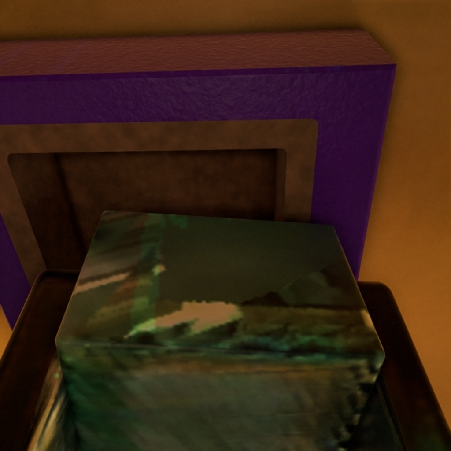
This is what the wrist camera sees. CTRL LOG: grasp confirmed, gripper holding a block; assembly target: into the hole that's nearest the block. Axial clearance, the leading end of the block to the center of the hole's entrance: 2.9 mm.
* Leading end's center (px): (212,303)
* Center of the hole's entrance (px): (161,264)
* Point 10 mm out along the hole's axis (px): (154,304)
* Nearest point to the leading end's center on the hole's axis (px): (160,275)
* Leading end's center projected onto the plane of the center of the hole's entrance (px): (213,292)
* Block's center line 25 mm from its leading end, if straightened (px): (207,429)
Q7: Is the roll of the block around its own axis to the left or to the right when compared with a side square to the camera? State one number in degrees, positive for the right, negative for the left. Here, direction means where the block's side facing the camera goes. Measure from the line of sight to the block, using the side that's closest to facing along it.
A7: 3
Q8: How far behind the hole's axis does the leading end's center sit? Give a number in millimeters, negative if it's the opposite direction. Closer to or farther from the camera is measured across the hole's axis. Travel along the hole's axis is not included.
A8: 5.8
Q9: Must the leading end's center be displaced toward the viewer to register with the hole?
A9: Yes
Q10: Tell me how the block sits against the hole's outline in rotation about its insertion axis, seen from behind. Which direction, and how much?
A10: Clockwise, 6 degrees
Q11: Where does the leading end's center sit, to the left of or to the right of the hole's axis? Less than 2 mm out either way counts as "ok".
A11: Right
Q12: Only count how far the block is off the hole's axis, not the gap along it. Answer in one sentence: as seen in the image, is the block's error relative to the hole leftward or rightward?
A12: Its error is rightward.
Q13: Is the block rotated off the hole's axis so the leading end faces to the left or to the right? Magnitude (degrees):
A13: Left, 1 degree
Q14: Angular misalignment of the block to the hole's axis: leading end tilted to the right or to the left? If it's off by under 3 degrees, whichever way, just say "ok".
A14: ok
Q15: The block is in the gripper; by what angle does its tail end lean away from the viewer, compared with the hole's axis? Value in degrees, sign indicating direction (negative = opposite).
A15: -1
